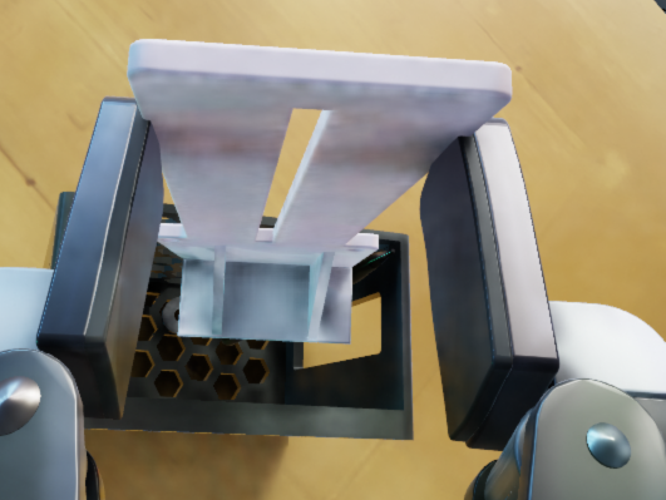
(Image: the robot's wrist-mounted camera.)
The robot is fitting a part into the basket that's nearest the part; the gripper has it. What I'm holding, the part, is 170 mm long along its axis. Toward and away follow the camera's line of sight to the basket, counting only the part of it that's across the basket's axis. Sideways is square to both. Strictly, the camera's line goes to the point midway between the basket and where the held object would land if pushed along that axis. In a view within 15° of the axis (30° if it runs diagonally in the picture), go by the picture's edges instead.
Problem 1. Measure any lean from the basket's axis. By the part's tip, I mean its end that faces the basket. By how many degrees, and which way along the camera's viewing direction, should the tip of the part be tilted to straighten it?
16° toward the camera
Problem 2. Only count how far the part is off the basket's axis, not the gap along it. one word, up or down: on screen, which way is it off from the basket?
up
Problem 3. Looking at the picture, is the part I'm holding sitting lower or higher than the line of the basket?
higher
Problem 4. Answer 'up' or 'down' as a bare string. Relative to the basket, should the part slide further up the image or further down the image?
down
